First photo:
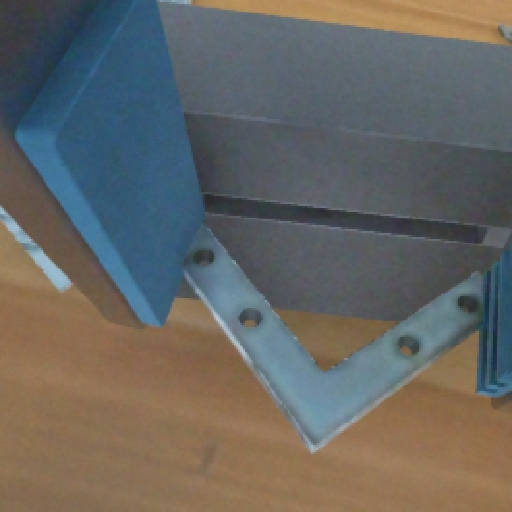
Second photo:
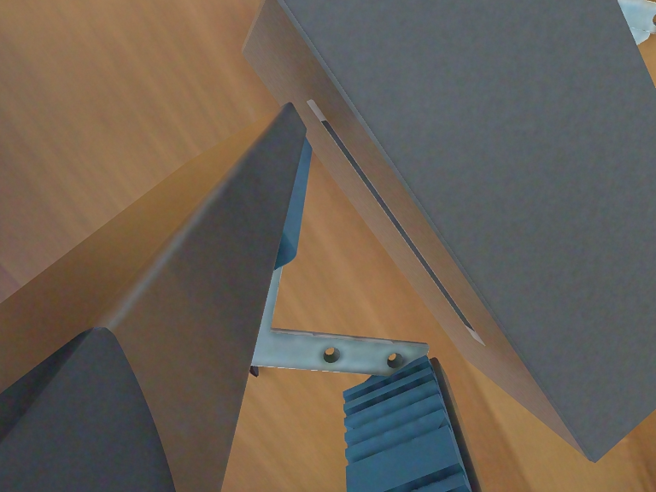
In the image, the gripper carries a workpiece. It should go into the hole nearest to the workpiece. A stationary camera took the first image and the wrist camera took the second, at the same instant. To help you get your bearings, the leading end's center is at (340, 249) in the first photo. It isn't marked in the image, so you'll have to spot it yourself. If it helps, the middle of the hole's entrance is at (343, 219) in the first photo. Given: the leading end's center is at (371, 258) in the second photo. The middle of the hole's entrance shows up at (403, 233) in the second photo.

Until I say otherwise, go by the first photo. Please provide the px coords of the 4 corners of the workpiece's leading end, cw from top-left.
(196, 220), (484, 271), (480, 278), (197, 228)
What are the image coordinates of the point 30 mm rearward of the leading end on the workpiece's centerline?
(318, 413)
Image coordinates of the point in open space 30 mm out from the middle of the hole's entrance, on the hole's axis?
(336, 357)
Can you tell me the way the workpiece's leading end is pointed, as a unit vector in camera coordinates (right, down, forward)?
[0.11, -0.71, 0.70]
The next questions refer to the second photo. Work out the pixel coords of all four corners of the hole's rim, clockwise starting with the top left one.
(320, 121), (326, 120), (475, 332), (465, 325)
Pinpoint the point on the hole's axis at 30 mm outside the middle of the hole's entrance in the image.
(284, 331)
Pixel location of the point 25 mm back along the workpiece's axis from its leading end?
(266, 331)
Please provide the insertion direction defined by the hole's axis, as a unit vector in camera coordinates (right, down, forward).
[0.77, -0.63, 0.07]
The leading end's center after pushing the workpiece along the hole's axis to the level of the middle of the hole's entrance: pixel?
(402, 232)
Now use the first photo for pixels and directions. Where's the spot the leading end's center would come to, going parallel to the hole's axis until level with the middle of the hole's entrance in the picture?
(342, 220)
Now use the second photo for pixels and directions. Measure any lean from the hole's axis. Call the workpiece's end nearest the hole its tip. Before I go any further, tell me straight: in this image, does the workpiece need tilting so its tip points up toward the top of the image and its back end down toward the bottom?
Yes
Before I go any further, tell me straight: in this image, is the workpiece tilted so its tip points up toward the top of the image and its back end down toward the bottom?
No
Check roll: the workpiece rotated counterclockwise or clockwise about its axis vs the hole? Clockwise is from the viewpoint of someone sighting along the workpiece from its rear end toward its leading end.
clockwise
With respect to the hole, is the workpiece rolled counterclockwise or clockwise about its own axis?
clockwise
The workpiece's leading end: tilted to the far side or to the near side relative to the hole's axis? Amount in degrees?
near side, 2°
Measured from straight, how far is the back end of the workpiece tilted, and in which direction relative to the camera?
2°, away from the camera
